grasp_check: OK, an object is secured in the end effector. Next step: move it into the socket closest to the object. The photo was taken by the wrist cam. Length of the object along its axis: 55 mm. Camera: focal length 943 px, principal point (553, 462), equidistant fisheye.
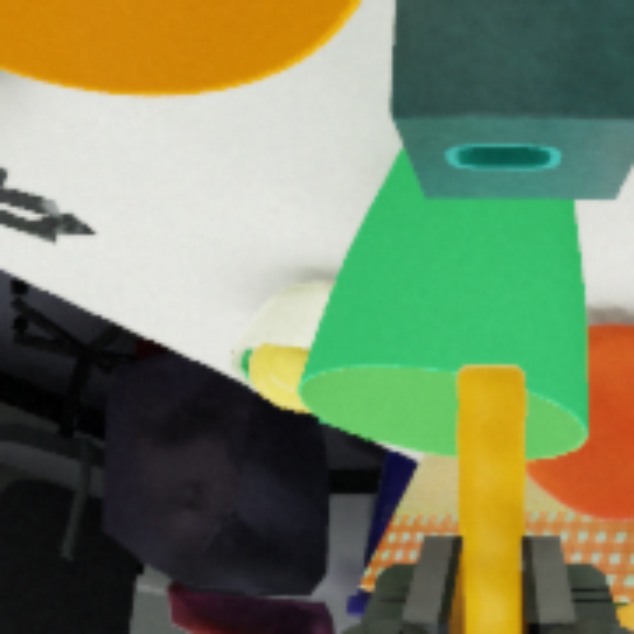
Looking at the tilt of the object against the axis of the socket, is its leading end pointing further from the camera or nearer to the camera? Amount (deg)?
8° nearer
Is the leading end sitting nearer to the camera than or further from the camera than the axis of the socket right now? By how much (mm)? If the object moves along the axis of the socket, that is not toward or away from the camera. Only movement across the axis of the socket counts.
Can't tell exactly from this view: probably between 0.0 mm and 10.0 mm further. A closer look or another angle would help.
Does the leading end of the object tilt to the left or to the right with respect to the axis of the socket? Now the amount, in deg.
0°
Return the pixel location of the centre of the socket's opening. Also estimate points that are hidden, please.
(503, 157)
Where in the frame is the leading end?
(491, 366)
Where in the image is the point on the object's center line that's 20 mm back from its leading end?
(491, 484)
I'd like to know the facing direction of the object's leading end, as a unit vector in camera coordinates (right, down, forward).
[0.01, -0.98, -0.20]
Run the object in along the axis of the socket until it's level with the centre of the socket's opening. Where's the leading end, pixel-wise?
(493, 163)
